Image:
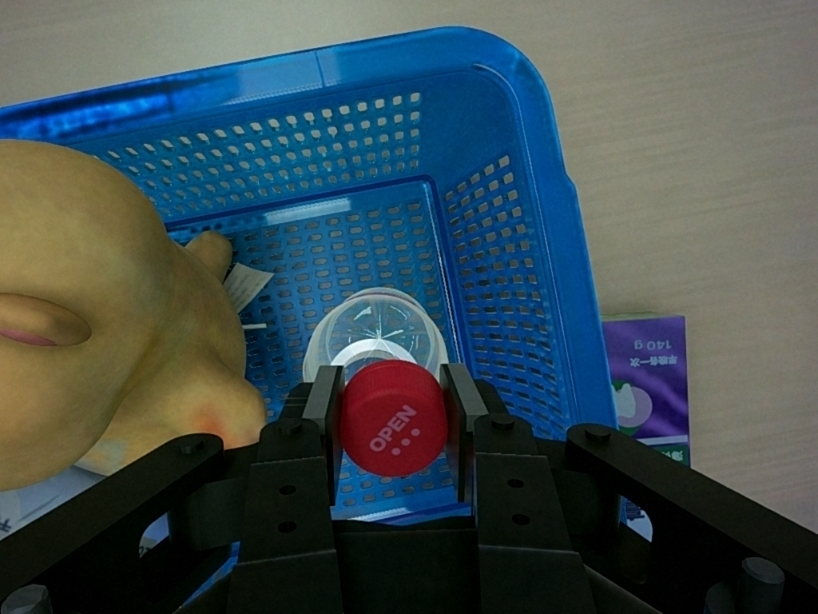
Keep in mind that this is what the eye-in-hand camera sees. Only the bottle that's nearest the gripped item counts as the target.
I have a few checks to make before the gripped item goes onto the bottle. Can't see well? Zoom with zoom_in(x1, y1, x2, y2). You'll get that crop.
zoom_in(300, 300, 520, 520)
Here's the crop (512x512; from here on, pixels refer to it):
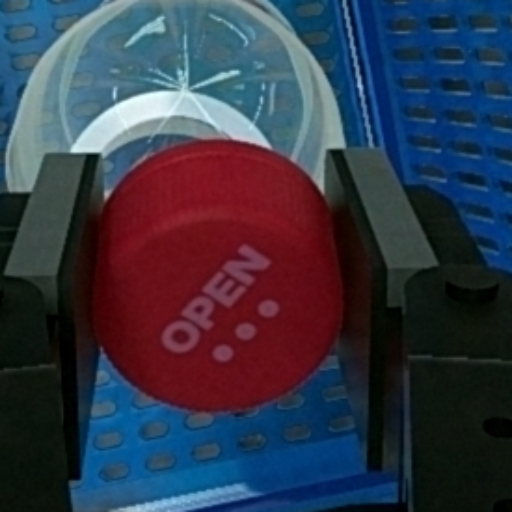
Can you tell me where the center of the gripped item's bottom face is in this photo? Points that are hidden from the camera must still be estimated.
[215, 243]
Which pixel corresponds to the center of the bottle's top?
[171, 206]
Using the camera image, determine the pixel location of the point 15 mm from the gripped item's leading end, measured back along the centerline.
[218, 318]
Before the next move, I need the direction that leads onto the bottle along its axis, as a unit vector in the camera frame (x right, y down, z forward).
[-0.04, -0.06, 1.00]
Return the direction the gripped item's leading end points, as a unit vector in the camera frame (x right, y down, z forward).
[-0.05, -0.39, 0.92]
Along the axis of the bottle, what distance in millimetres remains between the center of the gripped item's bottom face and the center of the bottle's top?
Hard to tell when looking along the axis: roughly 16 to 35 mm. A look from the side would settle it.
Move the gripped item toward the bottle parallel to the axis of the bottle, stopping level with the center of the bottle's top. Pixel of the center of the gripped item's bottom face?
[214, 204]
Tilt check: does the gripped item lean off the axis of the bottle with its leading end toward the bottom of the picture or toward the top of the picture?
up
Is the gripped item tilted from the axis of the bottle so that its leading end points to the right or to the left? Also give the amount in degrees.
left, 1°
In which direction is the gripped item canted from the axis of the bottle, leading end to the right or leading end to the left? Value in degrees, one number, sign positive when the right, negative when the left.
-1
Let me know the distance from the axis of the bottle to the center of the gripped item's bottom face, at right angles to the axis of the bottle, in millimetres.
6 mm
